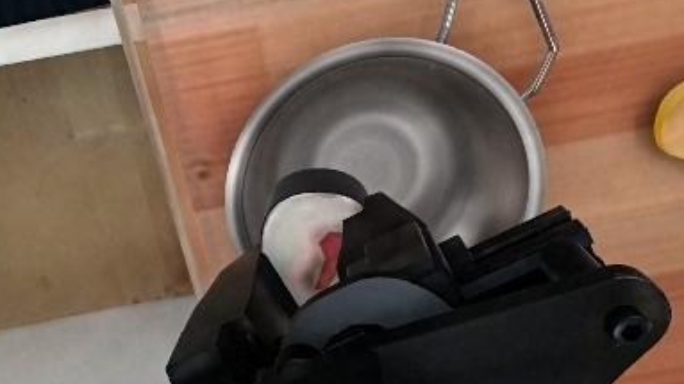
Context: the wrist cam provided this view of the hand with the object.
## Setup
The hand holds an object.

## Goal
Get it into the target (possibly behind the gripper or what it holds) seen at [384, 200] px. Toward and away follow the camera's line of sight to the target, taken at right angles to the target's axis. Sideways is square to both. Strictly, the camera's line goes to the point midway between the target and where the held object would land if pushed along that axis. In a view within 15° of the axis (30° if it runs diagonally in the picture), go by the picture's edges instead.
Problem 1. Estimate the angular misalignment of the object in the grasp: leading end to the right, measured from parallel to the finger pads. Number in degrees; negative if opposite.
0

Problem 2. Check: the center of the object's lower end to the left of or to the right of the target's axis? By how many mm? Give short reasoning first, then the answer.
Leading end at [322, 226], target at [384, 200]
Gap along the axis ≈ 13.6 mm
Pushed straight in, it lands at [317, 207]
Its miss has a component of 64.4 px to the left
Scale that way ≈ 3.4 px/mm
Offset = 64.4 / 3.4 = 18.9 mm
=> Left, 18.9 mm

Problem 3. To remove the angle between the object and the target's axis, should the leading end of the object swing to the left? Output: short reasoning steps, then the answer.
Leading end at [322, 226]
20 mm back along its center line: [323, 257]
If it were straight, that would be at [333, 259]
The difference has a component of 8.4 px to the left
At about 4.14 px/mm, that's 8.4 / 4.14 = 2.0 mm
Its back end leans asin(2.0 / 20) = 6° that way, so its leading end points to the right
=> Yes
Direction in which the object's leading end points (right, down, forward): [0.09, -0.28, 0.95]
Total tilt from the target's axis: 7°
